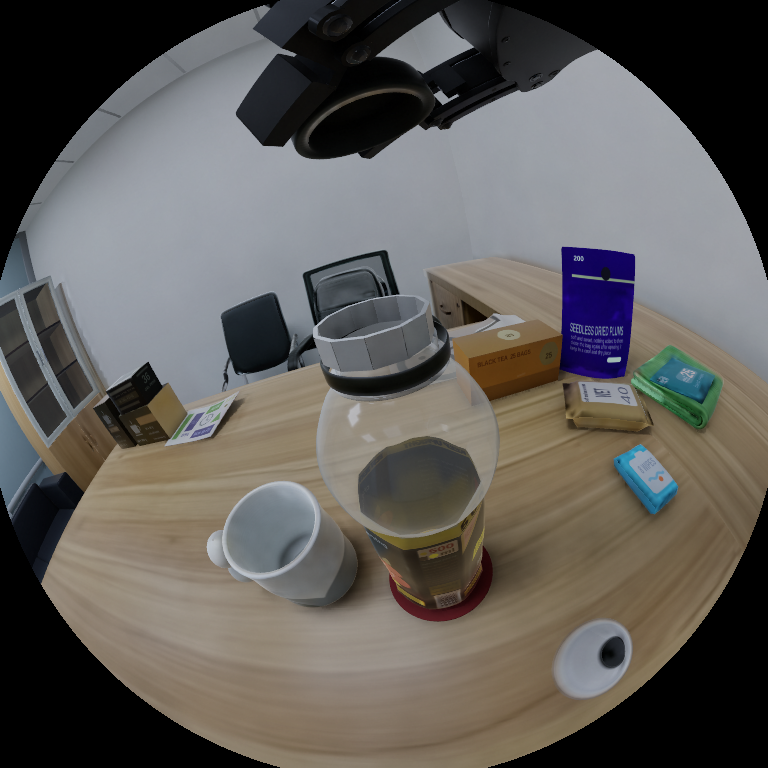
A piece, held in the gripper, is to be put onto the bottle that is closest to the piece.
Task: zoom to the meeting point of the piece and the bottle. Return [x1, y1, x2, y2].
[130, 0, 540, 410]
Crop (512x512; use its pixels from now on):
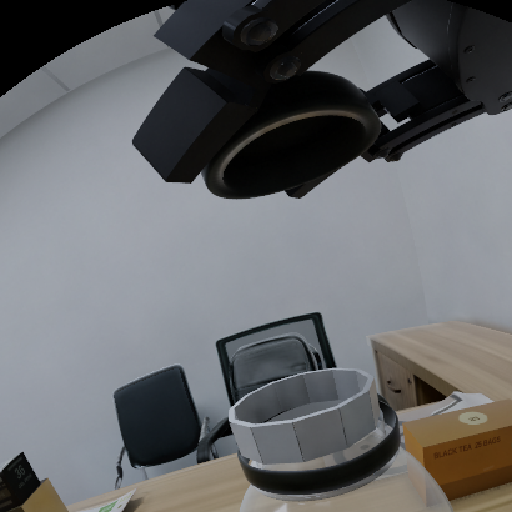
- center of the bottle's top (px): (299, 392)
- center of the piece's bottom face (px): (295, 157)
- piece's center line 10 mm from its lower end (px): (279, 127)
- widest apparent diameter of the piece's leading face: 187 px
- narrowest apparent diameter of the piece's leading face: 73 px
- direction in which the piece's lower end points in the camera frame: [0.37, 0.82, 0.43]
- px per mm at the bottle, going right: 4.3
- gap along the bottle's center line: 56 mm
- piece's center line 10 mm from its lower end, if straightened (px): (285, 123)
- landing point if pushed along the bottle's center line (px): (349, 375)

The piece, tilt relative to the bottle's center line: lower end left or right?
right

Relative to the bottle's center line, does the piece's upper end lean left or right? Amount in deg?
9 degrees left

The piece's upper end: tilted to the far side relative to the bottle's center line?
yes

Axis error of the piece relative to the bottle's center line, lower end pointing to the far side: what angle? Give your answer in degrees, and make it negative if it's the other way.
-5

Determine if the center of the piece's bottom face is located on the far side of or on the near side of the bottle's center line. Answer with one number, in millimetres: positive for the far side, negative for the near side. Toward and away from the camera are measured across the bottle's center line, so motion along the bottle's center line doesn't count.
+4

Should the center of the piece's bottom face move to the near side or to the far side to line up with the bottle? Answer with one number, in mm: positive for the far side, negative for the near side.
-4
